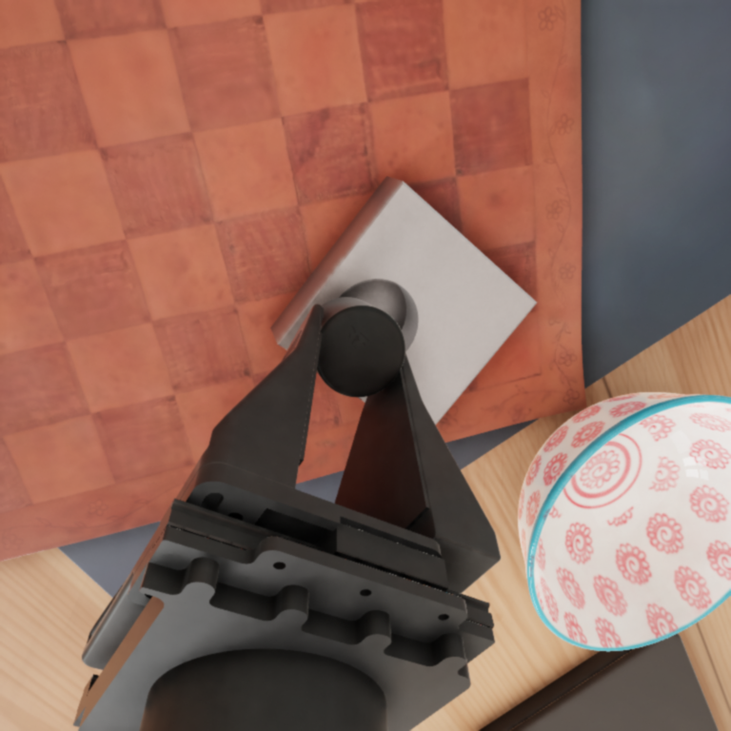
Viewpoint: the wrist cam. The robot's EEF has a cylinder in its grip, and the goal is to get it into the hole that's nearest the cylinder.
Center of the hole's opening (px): [373, 325]
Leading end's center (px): [344, 338]
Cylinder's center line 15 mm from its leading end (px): [355, 347]
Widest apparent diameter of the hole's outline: 94 px
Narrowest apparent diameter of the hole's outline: 86 px
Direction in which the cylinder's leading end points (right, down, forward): [-0.25, -0.23, 0.94]
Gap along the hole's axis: 4 mm
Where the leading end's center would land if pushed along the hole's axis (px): [341, 334]
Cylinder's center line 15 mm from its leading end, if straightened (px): [355, 353]

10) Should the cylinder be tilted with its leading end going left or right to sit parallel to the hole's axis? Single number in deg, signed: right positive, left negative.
-0.9

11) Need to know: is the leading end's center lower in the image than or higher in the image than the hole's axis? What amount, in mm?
2 mm lower

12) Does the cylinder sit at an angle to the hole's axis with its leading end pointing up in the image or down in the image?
Down

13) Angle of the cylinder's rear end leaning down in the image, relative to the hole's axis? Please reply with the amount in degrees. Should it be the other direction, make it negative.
-8.0
